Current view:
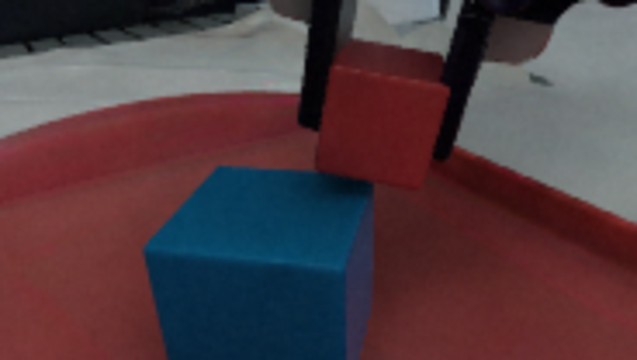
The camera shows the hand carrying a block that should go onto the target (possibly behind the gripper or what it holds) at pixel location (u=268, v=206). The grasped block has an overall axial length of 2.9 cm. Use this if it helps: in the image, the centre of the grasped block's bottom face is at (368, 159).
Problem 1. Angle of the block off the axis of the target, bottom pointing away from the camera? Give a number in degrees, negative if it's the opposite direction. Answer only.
4
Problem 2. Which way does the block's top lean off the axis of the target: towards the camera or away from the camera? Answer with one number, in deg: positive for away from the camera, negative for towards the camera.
-4
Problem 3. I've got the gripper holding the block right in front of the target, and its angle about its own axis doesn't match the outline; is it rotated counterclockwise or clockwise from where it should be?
It's rotated 6° counterclockwise from where it should be.
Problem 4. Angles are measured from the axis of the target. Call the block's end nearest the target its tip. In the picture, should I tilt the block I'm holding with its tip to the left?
No
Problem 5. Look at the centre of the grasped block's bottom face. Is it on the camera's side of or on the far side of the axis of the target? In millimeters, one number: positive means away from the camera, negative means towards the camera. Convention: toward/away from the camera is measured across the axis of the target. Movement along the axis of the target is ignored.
17.4
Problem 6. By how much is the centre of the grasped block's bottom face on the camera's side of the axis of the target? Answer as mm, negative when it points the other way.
-17.4
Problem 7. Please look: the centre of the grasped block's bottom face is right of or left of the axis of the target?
right
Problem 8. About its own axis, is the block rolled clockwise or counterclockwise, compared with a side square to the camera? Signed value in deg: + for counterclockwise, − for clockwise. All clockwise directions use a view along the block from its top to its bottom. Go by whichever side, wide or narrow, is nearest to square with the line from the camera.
3
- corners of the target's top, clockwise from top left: (216, 163), (374, 172), (342, 268), (139, 246)
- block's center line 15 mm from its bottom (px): (380, 110)
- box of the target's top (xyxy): [139, 163, 374, 268]
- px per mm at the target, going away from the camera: 1.8
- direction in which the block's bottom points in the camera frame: [-0.12, 0.83, 0.55]
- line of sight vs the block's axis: 65°
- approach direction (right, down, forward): [0.06, 0.87, 0.49]
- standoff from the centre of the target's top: 4.7 mm
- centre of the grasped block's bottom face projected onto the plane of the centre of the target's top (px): (368, 174)
